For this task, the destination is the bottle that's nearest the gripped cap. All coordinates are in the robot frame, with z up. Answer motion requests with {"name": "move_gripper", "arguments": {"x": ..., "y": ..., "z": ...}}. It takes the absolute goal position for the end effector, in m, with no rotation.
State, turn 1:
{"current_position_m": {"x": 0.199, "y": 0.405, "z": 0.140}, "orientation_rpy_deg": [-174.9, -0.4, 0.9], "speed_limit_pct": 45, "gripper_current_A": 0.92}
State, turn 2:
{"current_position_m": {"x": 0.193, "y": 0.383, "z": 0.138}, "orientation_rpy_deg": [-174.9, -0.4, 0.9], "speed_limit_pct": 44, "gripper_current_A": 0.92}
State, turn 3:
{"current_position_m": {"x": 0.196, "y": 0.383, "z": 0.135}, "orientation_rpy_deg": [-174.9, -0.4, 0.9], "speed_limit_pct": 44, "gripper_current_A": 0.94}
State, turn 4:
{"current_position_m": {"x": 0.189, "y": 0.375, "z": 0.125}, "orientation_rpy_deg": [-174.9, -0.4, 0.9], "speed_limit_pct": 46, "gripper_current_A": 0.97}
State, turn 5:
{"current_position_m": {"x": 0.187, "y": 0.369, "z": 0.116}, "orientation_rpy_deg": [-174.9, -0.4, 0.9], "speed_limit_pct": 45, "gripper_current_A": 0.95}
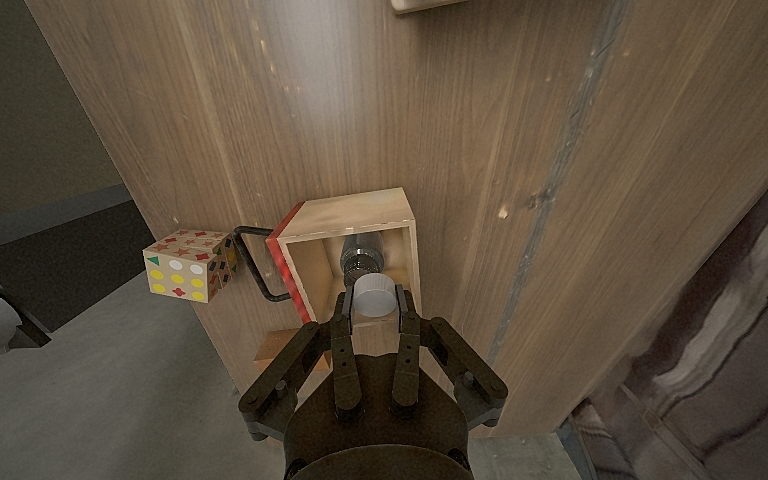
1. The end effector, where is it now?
{"x": 0.187, "y": 0.369, "z": 0.116}
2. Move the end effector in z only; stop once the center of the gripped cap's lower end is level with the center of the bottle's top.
{"name": "move_gripper", "arguments": {"x": 0.187, "y": 0.369, "z": 0.109}}
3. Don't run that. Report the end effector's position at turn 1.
{"x": 0.199, "y": 0.405, "z": 0.140}
